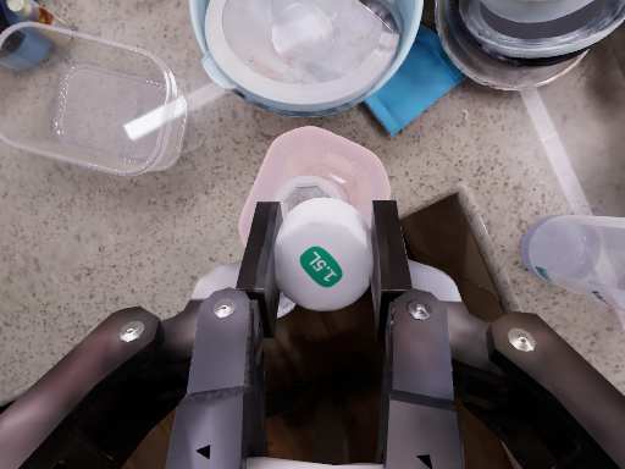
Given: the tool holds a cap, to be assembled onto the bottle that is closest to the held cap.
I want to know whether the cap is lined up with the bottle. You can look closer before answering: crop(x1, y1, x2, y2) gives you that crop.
crop(220, 130, 410, 320)
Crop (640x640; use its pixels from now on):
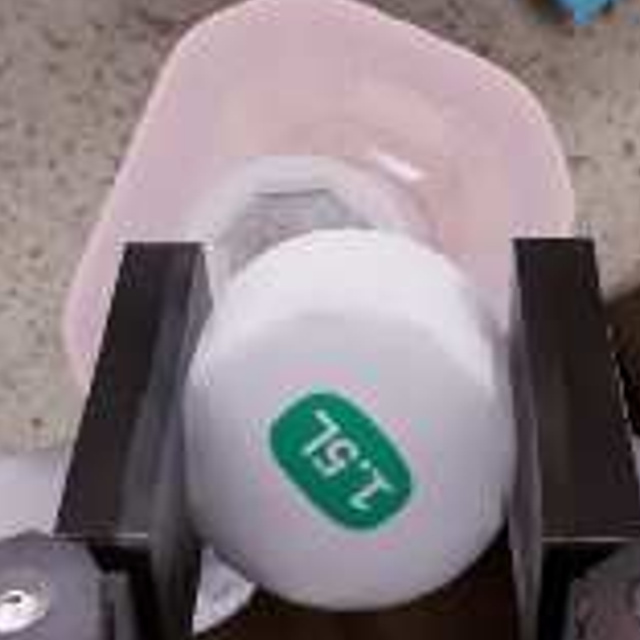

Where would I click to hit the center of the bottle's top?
[298, 276]

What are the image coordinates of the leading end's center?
[353, 378]

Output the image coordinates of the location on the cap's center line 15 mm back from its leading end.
[346, 436]

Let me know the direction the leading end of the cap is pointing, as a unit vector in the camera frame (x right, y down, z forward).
[0.07, -0.32, 0.94]

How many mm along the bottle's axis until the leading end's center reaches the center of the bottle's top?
Hard to tell when looking along the axis: probably 18 to 34 mm. A side view would settle it.

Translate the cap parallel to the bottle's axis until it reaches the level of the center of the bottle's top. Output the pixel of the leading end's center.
[356, 352]

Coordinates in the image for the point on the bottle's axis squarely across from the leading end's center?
[282, 285]

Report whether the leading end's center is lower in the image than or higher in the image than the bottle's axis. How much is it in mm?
9 mm lower

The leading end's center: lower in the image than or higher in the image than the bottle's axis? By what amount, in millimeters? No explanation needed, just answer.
9 mm lower

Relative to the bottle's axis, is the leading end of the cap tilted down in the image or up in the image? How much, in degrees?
13 deg up

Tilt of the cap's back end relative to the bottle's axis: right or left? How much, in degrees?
1 deg left
